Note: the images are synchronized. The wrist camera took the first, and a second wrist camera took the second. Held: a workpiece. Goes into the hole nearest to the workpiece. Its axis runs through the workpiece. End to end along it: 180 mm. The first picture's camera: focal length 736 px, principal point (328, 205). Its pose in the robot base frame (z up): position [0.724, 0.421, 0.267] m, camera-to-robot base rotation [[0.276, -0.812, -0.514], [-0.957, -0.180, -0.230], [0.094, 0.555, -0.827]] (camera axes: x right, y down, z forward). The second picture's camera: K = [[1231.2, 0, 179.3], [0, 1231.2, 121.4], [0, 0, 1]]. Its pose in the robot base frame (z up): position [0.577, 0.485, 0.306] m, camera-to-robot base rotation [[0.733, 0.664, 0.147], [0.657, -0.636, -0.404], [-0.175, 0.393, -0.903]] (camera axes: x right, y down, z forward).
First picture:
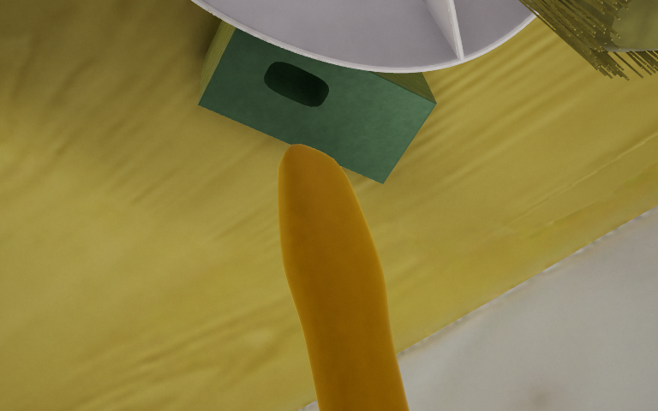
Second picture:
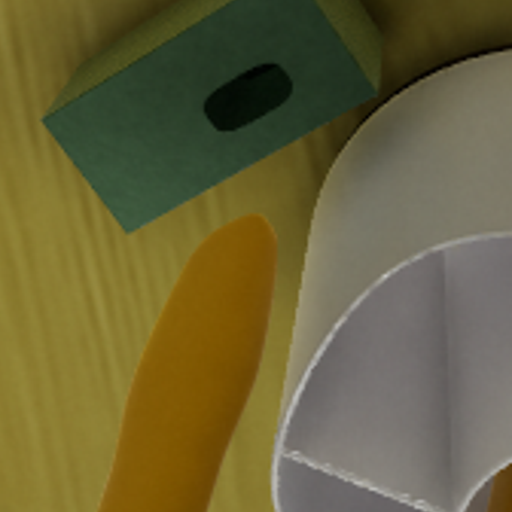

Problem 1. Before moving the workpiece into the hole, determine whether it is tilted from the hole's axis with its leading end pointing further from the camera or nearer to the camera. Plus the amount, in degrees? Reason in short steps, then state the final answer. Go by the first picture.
If it were straight, the workpiece would be seen about 30° from end-on
It's seen about 31° from end-on
Its back end leans 31 - 30 = 1° further from the camera, so its leading end points nearer to the camera
Answer: 1° nearer
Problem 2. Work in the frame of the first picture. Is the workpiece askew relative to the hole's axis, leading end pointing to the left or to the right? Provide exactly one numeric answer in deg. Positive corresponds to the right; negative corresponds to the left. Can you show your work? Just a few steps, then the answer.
Leading end at (308, 154)
50 mm back along its center line: (335, 276)
If it were straight, that would be at (326, 275)
The difference has a component of 9.0 px to the right
At about 4.83 px/mm, that's 9.0 / 4.83 = 1.9 mm
Its back end leans asin(1.9 / 50) = 2° that way, so its leading end points to the left
Answer: -2
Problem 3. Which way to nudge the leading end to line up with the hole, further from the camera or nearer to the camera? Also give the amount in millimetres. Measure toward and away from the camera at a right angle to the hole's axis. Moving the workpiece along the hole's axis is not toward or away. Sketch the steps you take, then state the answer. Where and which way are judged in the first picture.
The first picture: leading end at (308, 154), hole at (296, 84)
The second picture: leading end at (240, 229), hole at (247, 97)
Let g be the gap along the axis, d the offset away from the first picture's camera, and s the offset to the right in the first picture
s ≈ 0.6 mm
In the first picture it looks 18.4 mm out along the axis: 0.42 g + 0.91 d = 18.4
In the second picture it looks 6.7 mm across the axis (right is positive): -1.0 d - 0.07 s = 6.7
Solving: g = 58.4 mm, d = -6.7 mm
Answer: 6.7 mm further
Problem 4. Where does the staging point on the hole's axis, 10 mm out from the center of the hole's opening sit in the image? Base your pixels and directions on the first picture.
(298, 97)
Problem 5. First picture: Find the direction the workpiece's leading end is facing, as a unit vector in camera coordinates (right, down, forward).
[-0.13, -0.56, 0.82]
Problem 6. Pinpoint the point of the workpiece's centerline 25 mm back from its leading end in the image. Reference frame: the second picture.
(217, 301)
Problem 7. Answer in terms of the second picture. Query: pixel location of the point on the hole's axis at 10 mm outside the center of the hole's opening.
(242, 114)
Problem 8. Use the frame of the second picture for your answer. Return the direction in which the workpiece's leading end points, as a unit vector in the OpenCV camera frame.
[0.20, -0.42, 0.89]
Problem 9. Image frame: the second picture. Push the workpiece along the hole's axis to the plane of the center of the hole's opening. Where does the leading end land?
(273, 111)
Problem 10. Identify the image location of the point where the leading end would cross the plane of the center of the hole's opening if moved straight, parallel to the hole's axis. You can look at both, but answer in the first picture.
(296, 65)
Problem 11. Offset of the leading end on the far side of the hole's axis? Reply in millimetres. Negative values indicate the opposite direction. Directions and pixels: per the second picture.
1.3
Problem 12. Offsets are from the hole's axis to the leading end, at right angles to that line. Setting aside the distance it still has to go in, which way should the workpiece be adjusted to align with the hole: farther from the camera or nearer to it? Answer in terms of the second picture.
Nearer
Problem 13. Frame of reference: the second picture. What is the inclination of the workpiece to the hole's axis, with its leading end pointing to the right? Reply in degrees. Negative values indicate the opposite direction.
1
